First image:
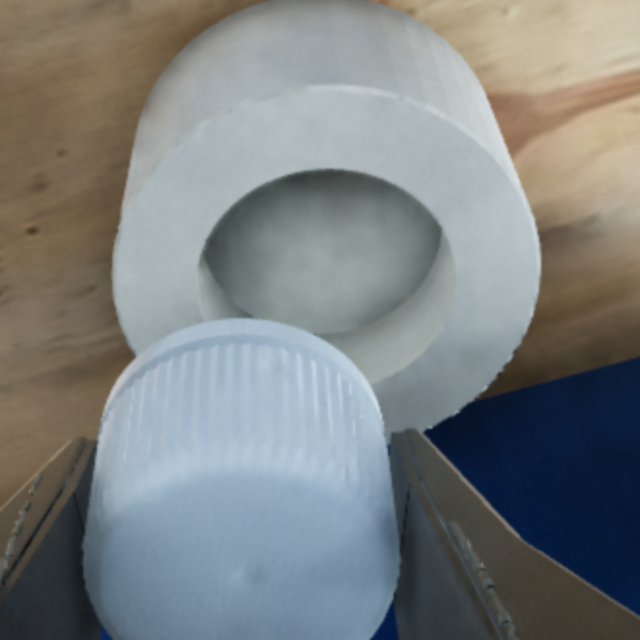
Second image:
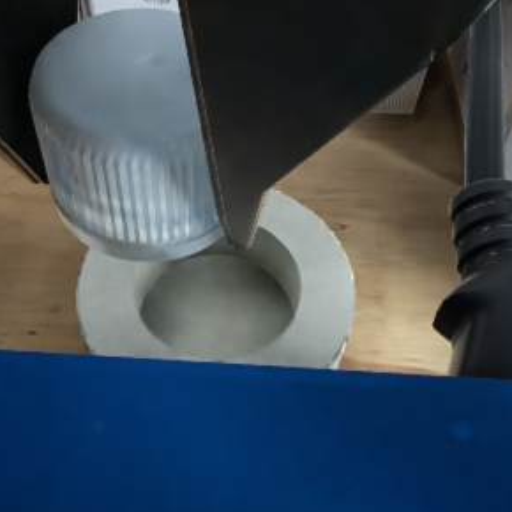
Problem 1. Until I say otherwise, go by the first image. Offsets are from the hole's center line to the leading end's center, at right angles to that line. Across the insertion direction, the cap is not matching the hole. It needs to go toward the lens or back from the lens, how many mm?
Toward the lens, 2.5 mm.

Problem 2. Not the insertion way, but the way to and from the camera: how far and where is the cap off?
2.5 mm too far from the camera

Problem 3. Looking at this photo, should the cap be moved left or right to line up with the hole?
It should be moved right.

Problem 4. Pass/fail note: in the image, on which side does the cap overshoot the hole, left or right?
Left
